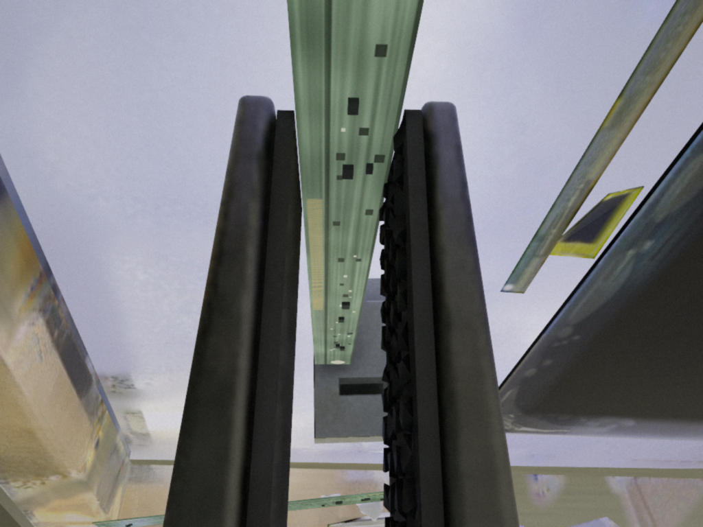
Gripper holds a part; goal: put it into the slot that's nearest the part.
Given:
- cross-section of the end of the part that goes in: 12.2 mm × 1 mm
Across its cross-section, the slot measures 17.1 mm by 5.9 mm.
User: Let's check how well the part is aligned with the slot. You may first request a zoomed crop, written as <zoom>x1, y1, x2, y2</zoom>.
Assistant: <zoom>220, 250, 420, 450</zoom>
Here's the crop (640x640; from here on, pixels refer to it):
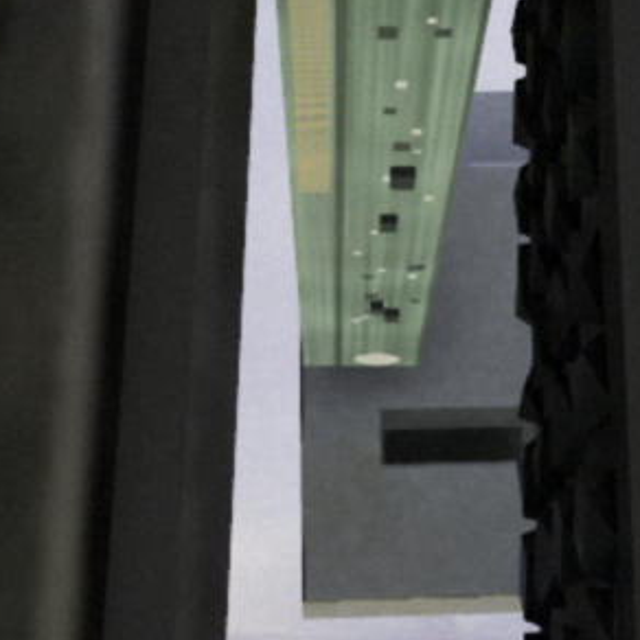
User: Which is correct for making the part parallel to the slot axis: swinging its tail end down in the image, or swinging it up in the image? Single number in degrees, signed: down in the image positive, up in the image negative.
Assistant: 1
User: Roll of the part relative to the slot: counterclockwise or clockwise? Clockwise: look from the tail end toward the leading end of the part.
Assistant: Clockwise
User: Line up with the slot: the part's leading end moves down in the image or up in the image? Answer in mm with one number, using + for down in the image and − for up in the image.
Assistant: 6.4
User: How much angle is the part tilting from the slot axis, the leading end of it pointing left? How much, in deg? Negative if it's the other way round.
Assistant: -1
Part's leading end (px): [361, 361]
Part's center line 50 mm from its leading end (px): [370, 219]
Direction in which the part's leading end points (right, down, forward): [-0.05, 0.39, 0.92]
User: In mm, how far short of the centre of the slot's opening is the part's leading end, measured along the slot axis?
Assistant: Hard to tell when looking along the axis: probably 0 to 17 mm. A side view would help.
